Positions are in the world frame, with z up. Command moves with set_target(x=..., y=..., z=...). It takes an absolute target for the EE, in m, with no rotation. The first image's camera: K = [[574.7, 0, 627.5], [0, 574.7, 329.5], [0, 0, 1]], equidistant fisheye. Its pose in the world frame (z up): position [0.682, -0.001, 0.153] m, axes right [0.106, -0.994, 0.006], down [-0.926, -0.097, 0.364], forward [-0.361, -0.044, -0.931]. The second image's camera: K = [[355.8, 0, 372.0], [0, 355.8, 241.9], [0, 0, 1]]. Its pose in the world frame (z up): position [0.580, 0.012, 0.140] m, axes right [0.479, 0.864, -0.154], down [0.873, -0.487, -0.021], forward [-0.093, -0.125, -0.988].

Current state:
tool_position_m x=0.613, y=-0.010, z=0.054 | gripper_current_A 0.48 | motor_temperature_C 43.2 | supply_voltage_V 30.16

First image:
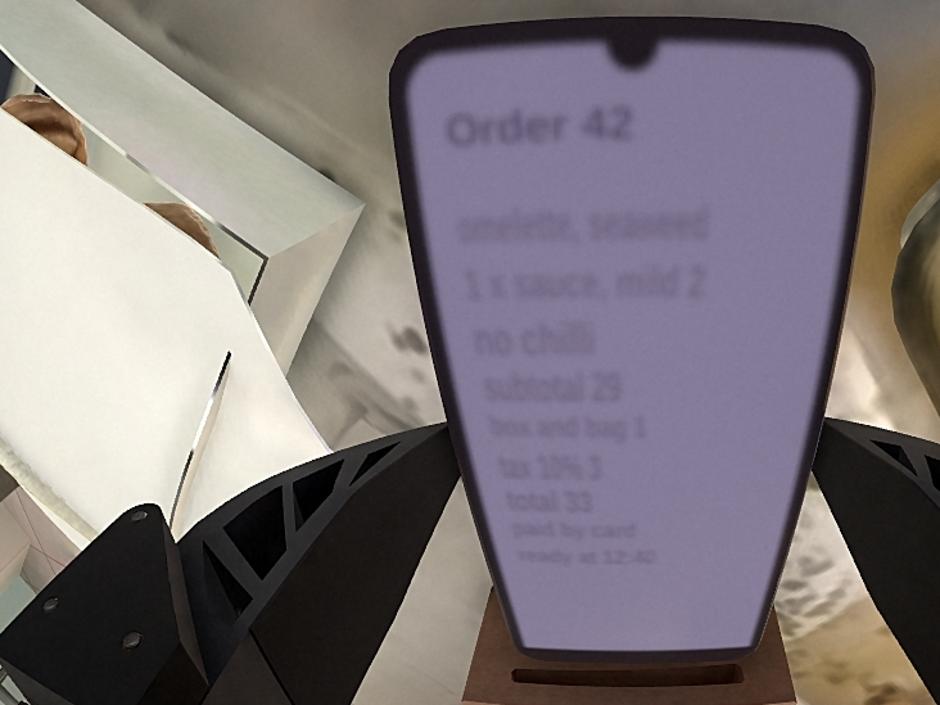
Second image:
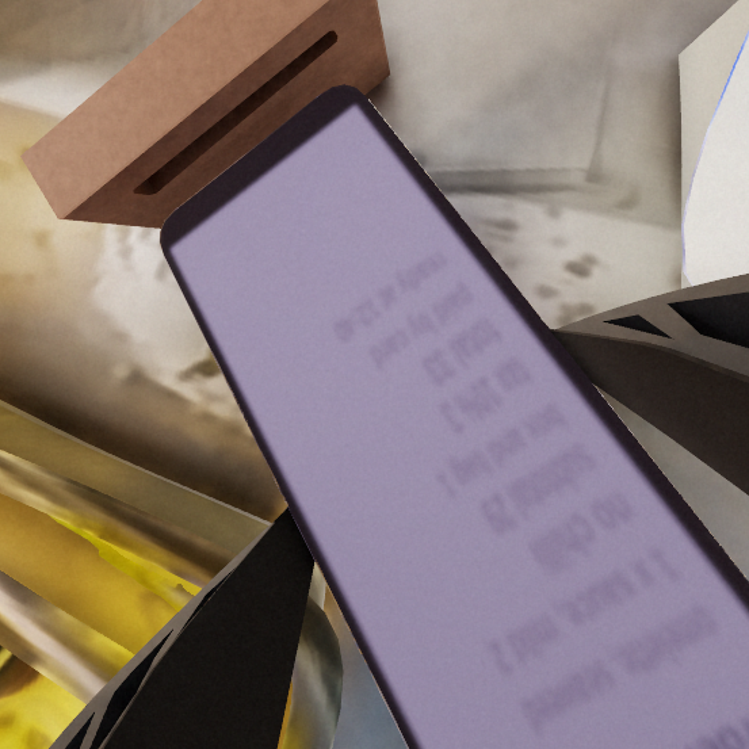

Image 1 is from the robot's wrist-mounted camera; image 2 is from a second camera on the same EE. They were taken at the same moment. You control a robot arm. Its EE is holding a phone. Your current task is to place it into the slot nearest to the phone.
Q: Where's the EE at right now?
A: x=0.613, y=-0.010, z=0.054
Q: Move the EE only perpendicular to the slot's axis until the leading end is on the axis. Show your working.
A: Now at x=0.613, y=-0.010, z=0.054
Move by x=0.000, y=0.003, z=0.000
x: 0.613 + 0.000 = 0.613
y: -0.010 + 0.003 = -0.007
z: 0.054 + 0.000 = 0.054
Answer: set_target(x=0.613, y=-0.007, z=0.054)
